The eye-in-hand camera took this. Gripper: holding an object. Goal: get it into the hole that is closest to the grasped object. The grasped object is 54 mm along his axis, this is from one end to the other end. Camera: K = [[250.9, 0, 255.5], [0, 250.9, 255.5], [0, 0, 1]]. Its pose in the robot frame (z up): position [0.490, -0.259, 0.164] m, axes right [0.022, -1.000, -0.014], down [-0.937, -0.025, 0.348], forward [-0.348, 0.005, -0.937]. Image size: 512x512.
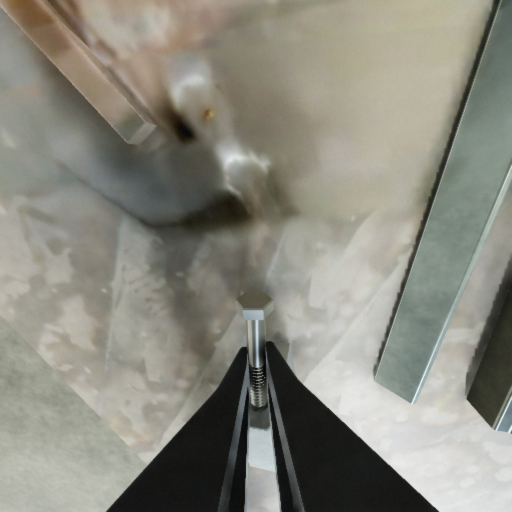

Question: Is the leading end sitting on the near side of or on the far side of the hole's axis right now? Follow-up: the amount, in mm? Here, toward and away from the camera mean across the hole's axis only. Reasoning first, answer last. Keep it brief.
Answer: Leading end at (259, 400), hole at (259, 401)
Gap along the axis ≈ 3.0 mm
Pushed straight in, it lands at (260, 405)
Its miss has a component of 3.8 px to the near side
Scale that way ≈ 1.86 px/mm
Offset = 3.8 / 1.86 = 2.0 mm
=> 2.0 mm to the near side
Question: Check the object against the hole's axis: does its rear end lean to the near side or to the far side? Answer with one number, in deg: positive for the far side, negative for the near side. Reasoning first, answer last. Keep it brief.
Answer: If it were straight, the object would be seen about 41° from end-on
It's seen about 38° from end-on
Its rear end leans 41 - 38 = 3° to the near side, so its leading end points to the far side
=> -3
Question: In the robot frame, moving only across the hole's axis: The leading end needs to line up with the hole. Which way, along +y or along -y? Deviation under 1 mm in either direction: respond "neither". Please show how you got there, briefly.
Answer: Move right ≈ 0.0 mm, along [0.22, -0.95, -0.23]
Move to the far side ≈ 2.1 mm, along [-0.05, 0.23, -0.97]
y: 0.0 × -0.95 + 2.1 × 0.23 = 0.5 mm
=> neither
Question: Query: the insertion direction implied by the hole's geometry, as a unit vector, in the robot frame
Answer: [-0.97, -0.22, 0.00]
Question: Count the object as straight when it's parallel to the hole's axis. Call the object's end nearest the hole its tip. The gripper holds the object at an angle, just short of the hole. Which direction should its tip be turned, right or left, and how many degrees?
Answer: Right, 9 degrees
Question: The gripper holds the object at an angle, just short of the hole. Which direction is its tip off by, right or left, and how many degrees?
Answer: Left, 9 degrees
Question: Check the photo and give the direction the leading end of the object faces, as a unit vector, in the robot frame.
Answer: [-1.00, -0.06, -0.03]
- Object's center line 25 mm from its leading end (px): (257, 358)
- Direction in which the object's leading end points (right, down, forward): [0.04, 0.93, 0.37]
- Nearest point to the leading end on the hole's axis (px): (258, 396)
